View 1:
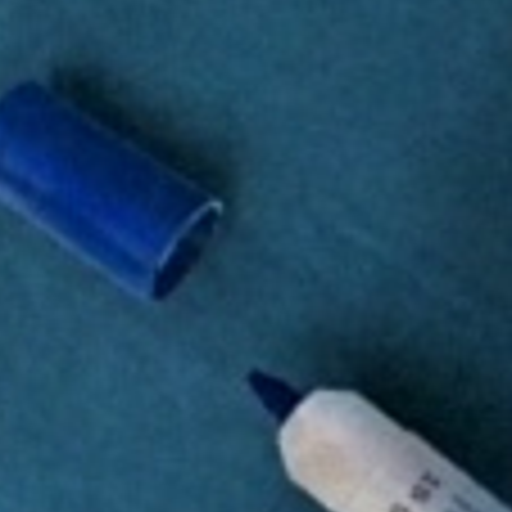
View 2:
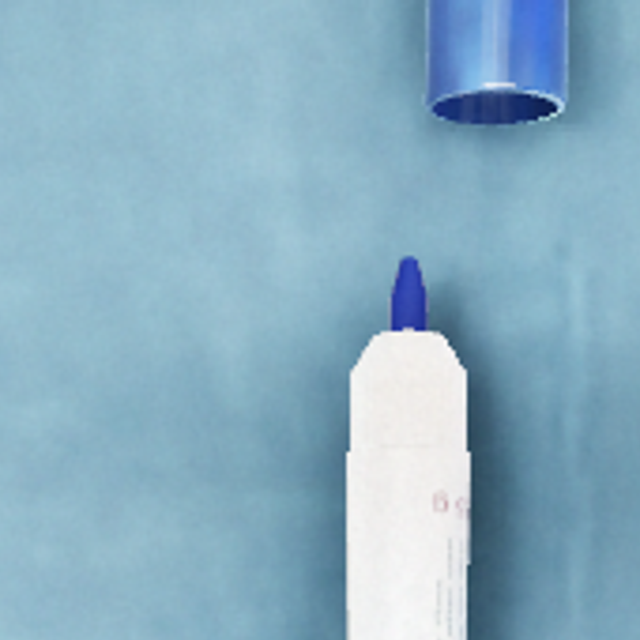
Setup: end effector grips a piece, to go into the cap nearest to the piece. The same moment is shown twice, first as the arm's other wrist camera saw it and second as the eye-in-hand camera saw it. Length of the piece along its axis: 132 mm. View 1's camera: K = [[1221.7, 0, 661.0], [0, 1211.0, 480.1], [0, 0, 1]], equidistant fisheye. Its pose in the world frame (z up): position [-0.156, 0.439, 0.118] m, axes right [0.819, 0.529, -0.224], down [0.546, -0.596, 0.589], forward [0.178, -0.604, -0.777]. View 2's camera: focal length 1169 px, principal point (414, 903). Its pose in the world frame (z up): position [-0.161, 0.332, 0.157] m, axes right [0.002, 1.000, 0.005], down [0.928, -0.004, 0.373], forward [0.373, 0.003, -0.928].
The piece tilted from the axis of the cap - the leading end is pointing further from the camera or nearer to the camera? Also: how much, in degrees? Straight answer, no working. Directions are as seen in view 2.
further, 7 degrees
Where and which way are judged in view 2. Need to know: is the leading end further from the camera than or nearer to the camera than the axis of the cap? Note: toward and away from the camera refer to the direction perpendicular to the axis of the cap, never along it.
nearer
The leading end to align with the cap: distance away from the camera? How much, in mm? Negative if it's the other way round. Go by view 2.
2
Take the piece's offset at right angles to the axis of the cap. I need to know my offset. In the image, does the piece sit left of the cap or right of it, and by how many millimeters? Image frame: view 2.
Left of it, 9 mm
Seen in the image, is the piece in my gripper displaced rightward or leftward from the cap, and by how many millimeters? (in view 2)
Leftward, 9 mm
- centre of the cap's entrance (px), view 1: (185, 253)
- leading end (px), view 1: (250, 375)
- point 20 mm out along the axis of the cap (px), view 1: (318, 342)
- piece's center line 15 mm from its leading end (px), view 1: (342, 450)
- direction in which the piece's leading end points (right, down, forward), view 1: [-0.78, -0.62, -0.08]
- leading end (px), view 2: (409, 259)
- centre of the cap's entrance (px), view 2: (495, 109)
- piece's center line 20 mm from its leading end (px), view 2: (408, 451)
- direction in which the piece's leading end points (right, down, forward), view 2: [0.01, -0.97, -0.25]
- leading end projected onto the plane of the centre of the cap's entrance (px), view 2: (409, 104)
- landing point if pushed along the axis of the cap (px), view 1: (157, 312)
